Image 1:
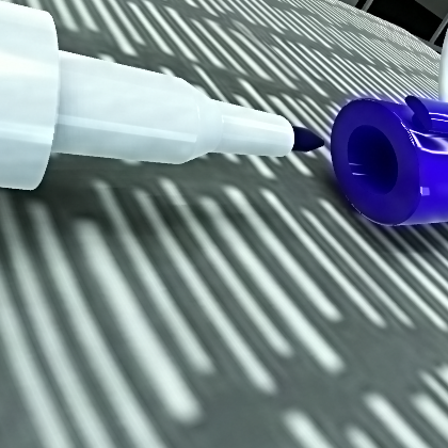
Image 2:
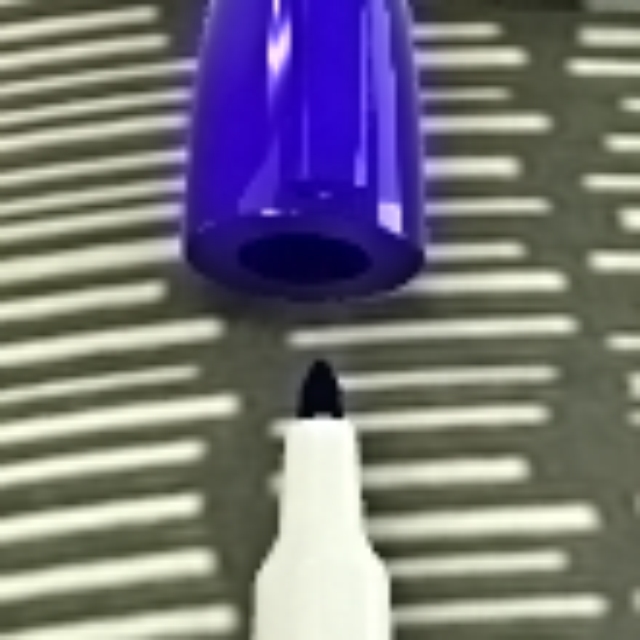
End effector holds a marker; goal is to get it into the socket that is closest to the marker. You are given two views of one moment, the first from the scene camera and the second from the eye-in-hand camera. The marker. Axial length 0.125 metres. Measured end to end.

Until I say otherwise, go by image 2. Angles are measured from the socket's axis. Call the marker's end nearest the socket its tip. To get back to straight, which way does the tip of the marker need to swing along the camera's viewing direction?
Toward the camera

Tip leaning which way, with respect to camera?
Away from the camera.

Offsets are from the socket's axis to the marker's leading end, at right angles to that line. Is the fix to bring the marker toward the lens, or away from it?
Away from the lens, 3.1 mm.

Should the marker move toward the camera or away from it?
away

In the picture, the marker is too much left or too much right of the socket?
Too much right

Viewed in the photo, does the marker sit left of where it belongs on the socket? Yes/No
No
